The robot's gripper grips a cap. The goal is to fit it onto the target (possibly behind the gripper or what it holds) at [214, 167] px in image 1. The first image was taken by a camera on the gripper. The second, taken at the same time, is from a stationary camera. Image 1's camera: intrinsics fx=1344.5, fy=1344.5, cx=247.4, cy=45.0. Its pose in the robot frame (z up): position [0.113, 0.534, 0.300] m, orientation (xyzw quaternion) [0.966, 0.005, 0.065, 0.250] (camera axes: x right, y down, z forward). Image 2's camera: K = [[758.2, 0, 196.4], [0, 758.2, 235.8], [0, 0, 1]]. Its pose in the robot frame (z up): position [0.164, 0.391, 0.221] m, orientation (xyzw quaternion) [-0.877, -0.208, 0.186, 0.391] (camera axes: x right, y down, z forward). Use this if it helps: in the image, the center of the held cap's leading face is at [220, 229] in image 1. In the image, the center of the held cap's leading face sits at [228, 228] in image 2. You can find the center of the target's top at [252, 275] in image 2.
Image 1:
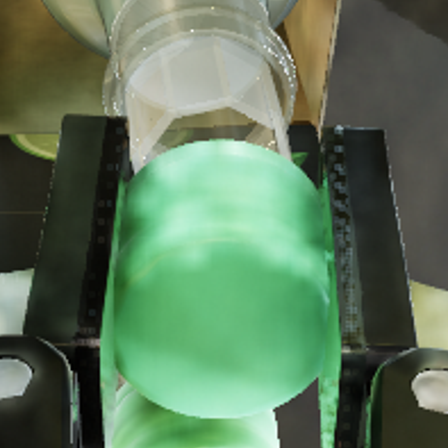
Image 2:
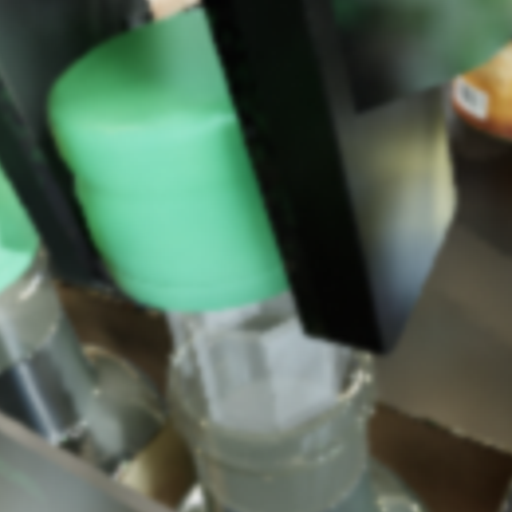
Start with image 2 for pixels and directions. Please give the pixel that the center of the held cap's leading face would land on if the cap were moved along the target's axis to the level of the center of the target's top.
[239, 291]
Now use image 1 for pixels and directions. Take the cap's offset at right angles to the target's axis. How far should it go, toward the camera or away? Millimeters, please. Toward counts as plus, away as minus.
+2.7 mm
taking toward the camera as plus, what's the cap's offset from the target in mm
-2.7 mm
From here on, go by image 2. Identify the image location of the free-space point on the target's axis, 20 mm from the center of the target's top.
[226, 118]
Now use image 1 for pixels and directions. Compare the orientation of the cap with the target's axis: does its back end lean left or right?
left
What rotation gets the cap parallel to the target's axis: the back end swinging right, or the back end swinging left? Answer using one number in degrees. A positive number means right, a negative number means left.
+5.7
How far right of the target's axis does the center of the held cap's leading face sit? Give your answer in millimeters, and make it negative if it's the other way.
-0.6
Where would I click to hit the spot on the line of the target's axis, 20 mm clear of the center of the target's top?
[232, 270]
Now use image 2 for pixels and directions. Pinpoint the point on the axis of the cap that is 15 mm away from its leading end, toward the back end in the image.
[190, 93]
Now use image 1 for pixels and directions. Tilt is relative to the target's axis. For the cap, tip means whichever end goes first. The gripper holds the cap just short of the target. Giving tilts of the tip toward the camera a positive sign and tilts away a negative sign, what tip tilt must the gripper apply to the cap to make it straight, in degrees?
+1.9°
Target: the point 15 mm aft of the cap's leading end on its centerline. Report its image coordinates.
[220, 312]
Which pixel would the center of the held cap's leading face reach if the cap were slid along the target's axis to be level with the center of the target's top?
[212, 186]
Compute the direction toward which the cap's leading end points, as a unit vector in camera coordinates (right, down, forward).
[-0.02, -0.47, 0.88]
